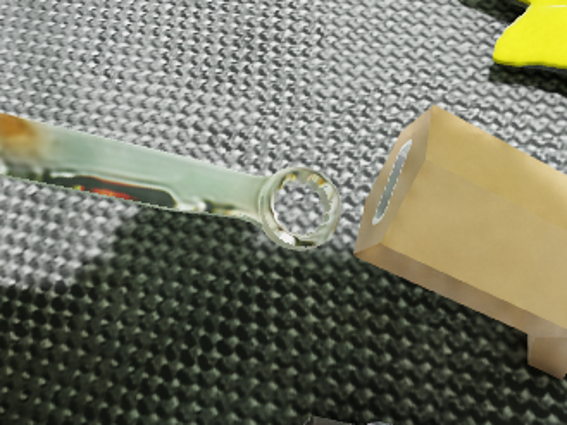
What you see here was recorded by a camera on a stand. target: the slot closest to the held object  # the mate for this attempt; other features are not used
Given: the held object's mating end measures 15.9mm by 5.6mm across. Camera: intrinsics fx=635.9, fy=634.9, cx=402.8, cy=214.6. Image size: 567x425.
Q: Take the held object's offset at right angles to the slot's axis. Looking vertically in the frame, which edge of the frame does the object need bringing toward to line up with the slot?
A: The top edge

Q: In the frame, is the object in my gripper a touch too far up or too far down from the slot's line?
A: down

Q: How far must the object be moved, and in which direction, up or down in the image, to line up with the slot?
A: 10.9 mm up

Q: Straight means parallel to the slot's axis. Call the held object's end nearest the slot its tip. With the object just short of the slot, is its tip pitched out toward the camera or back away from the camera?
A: Back away from the camera

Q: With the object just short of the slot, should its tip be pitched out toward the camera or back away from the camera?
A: Out toward the camera

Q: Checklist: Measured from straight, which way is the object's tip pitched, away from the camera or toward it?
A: The tip is pitched 9.9° away from the camera.

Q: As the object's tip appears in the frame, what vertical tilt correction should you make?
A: Tip tilted down

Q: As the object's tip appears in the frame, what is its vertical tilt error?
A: Tip tilted up
